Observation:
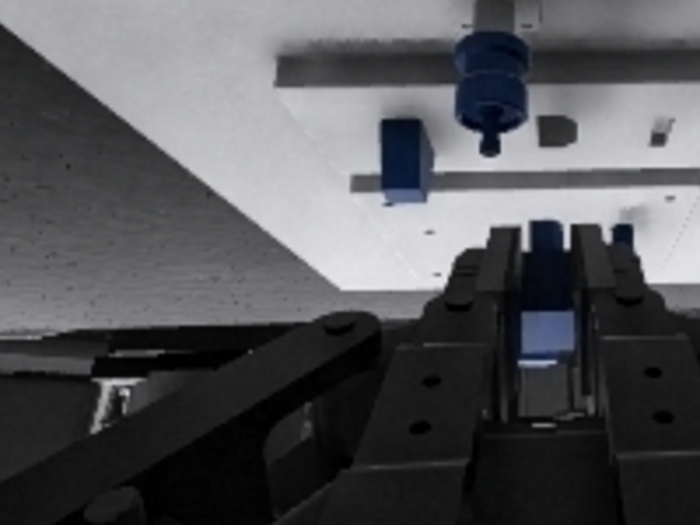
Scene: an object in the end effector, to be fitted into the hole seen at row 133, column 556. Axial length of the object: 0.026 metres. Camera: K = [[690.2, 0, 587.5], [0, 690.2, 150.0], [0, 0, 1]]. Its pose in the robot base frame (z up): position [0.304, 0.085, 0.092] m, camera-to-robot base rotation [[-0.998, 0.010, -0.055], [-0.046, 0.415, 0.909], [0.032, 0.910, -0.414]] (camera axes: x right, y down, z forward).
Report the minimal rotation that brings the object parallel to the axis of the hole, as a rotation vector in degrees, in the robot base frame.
[-15, 1, 0]
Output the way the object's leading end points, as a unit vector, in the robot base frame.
[0.01, 0.26, -0.96]
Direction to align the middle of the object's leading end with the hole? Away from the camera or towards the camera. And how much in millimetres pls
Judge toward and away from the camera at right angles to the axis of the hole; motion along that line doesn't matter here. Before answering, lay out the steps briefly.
Leading end at (546, 237), hole at (556, 133)
Gap along the axis ≈ 24.7 mm
Pushed straight in, it lands at (545, 149)
Its miss has a component of 15.8 px away from the camera
Scale that way ≈ 1.63 px/mm
Offset = 15.8 / 1.63 = 9.7 mm
Final answer: towards, 9.7 mm
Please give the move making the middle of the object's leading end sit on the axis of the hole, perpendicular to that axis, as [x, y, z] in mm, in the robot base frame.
[-2.8, -9.7, 0.0]
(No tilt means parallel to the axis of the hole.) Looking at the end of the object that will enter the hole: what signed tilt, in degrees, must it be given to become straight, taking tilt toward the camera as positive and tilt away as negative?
15°
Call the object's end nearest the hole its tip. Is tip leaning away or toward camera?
away
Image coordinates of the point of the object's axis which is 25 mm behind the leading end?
(548, 329)
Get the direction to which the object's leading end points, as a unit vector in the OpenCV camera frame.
[-0.06, -0.77, 0.64]
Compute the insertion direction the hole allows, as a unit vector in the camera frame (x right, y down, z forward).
[-0.03, -0.91, 0.41]
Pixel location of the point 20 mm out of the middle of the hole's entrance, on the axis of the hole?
(557, 206)
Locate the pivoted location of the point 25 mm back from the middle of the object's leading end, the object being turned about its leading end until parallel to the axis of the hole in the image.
(547, 338)
